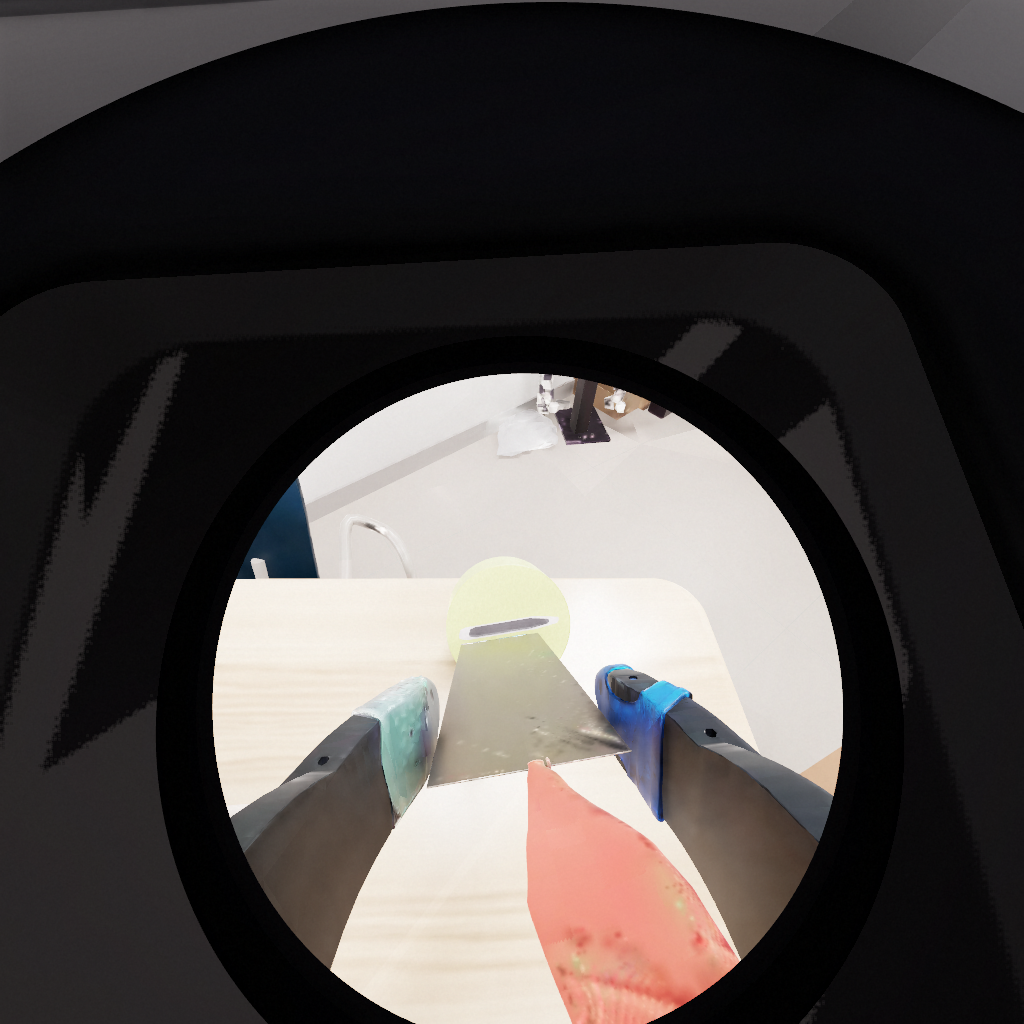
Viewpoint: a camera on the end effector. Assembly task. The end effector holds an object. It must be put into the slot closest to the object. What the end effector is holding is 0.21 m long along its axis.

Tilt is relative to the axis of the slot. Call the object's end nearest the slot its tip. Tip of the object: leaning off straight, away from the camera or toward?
Away
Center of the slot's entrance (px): (509, 626)
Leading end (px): (499, 638)
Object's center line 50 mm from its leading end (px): (507, 658)
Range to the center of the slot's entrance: 26.8 cm
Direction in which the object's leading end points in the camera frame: [-0.10, 0.12, 0.99]
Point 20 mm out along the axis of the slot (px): (513, 636)
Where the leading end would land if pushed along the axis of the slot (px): (497, 628)
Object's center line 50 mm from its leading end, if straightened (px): (508, 673)
